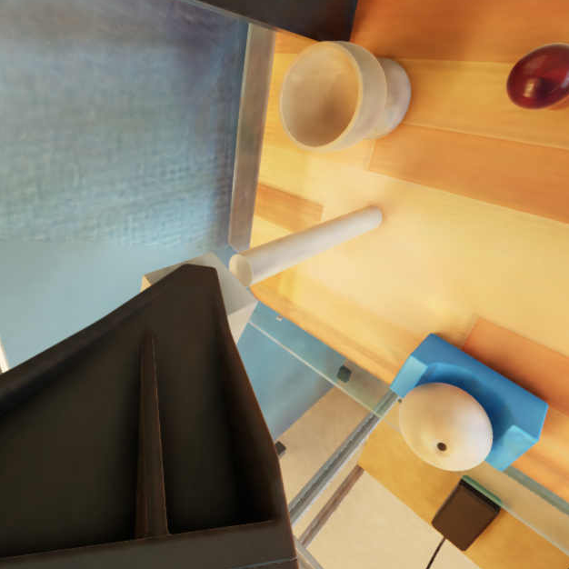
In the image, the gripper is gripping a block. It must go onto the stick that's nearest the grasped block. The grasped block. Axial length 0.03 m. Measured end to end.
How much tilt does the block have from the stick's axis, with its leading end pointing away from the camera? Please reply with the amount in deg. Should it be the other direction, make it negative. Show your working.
If it were straight, the block would be seen about 55° from end-on
It's seen about 55° from end-on
Its tail end leans 55 - 55 = 0°
=> 0
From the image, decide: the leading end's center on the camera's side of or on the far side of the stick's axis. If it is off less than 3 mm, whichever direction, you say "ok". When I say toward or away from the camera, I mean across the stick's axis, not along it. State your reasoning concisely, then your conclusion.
Leading end at x=224, y=299, stick at x=240, y=271
Gap along the axis ≈ 14.9 mm
Pushed straight on, it lands at x=250, y=287
Its miss has a component of 3.0 px towards the camera
Scale that way ≈ 1.49 px/mm
Offset = 3.0 / 1.49 = 2.0 mm
=> ok
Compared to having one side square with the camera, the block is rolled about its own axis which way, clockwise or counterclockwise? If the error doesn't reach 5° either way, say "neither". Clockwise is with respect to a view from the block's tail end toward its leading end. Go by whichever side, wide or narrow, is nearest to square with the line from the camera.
Counterclockwise
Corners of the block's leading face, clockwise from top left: x=212, y=251, x=259, y=301, x=236, y=345, x=196, y=298
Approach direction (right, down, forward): [0.73, -0.28, 0.62]
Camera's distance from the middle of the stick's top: 14.7 cm
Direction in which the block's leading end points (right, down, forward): [0.74, -0.28, 0.62]
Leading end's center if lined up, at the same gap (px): x=213, y=282
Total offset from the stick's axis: 8.4 mm
